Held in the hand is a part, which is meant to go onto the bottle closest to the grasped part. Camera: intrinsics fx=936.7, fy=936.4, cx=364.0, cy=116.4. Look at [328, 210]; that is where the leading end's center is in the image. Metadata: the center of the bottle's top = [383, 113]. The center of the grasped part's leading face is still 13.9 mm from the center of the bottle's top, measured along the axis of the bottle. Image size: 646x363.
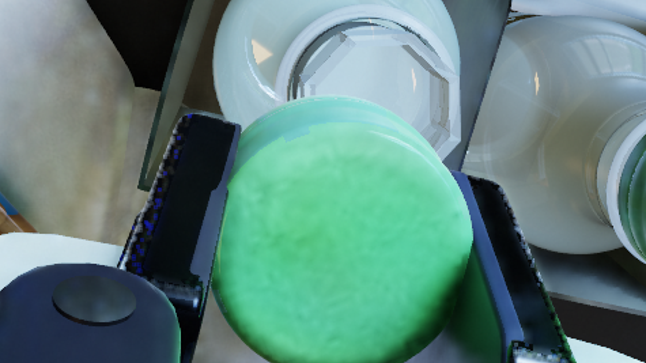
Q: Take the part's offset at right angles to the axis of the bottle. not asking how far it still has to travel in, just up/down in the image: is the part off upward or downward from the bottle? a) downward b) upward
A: a
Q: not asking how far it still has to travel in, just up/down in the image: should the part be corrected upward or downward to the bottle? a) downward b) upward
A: b
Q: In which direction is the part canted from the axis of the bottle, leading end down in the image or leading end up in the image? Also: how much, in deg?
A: 0 degrees
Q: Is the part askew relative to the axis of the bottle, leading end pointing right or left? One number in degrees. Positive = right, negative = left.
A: 0
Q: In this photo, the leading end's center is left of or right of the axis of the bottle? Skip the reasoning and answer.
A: left
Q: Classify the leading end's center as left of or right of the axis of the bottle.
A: left
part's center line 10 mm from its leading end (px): [336, 234]
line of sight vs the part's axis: 14 degrees
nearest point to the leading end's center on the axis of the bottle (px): [400, 130]
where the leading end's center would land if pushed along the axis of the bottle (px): [320, 184]
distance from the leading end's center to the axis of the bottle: 12 mm
